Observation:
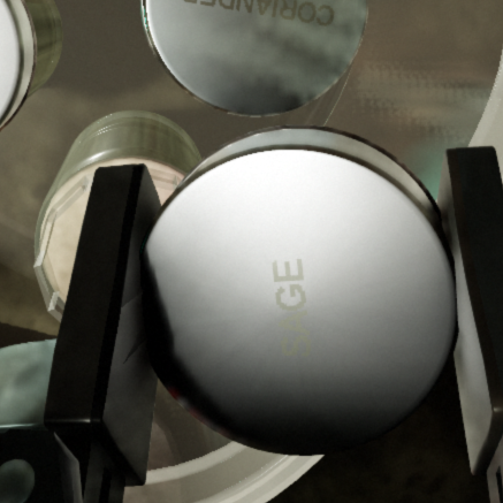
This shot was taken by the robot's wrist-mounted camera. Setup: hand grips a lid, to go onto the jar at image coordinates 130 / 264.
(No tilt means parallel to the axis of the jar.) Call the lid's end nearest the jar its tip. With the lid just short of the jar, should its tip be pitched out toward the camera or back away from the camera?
Out toward the camera
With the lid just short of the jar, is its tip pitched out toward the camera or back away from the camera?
Back away from the camera
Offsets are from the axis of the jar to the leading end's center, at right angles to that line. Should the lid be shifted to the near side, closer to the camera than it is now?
No
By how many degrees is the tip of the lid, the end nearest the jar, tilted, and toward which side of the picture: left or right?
15° to the right
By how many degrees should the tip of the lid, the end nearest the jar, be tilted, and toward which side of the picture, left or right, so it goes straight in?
15° to the left
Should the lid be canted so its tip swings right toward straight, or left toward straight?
Left
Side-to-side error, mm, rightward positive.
28.2 mm
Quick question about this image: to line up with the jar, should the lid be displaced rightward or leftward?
It should be displaced leftward.
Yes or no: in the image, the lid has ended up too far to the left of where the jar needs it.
No
